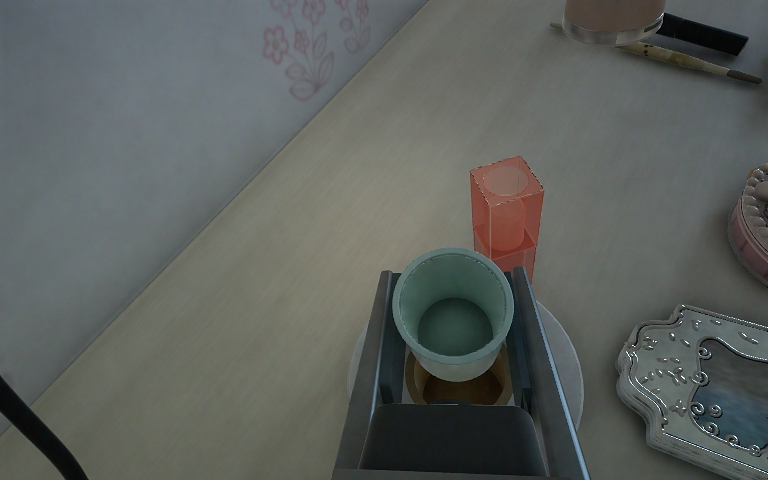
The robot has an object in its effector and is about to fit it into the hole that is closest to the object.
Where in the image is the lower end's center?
(454, 335)

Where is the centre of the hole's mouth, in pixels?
(458, 371)

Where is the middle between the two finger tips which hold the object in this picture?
(452, 293)

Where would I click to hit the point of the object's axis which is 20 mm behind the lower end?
(453, 324)

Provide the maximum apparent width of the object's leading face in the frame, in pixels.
92

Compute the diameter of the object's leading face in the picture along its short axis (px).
88

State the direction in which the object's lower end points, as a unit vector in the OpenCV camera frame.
[0.16, 0.38, 0.91]

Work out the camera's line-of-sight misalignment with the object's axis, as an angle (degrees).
11

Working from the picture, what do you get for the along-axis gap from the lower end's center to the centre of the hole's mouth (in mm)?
9

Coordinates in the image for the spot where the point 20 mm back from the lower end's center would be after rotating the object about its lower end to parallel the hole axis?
(451, 308)

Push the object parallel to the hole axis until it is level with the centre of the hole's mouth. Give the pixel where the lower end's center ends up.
(456, 346)

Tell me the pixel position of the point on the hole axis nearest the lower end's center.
(457, 360)

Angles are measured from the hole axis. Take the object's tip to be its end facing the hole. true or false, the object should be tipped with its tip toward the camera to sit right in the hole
true

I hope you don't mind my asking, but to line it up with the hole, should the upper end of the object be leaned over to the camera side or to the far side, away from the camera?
Far side

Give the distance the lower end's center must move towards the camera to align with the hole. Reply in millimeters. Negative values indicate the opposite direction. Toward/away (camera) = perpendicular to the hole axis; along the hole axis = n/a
10

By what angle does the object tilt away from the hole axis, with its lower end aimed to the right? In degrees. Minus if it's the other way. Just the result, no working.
0
